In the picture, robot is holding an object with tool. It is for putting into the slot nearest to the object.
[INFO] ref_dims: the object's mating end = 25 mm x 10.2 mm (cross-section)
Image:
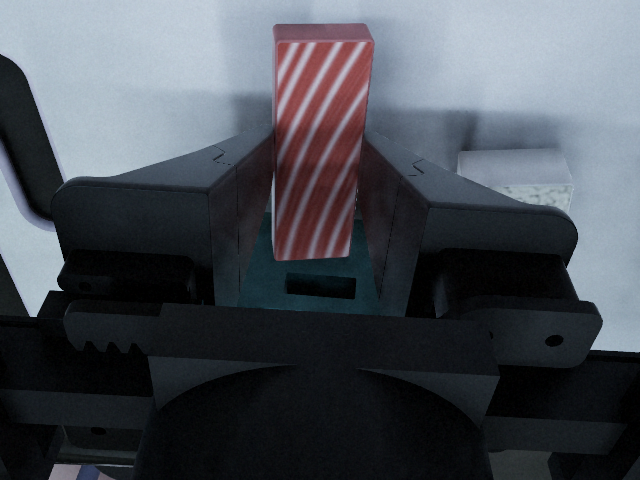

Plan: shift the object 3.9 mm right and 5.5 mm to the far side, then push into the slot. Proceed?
Not yet. Turn the object 13° clockwise, as seen from its tail end. Then make that move, and slide it straight in.
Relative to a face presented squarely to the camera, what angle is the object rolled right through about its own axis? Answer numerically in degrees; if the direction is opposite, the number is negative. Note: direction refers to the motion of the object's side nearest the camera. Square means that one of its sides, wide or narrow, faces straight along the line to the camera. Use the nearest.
9
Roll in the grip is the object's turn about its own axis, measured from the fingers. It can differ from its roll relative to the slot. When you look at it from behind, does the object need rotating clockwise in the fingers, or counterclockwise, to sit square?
clockwise
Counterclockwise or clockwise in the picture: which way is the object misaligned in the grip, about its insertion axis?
counterclockwise
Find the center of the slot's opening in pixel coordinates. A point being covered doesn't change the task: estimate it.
(320, 285)
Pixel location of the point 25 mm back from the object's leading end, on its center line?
(314, 189)
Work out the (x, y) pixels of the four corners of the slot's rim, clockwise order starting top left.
(286, 272), (356, 278), (355, 299), (282, 293)
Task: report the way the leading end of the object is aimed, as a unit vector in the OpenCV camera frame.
[-0.05, 0.74, 0.67]
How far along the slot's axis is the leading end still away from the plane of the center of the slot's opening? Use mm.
22.5 mm
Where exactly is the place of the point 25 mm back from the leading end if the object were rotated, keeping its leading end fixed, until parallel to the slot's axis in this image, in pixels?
(312, 188)
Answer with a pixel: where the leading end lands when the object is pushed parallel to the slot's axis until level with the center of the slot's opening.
(309, 296)
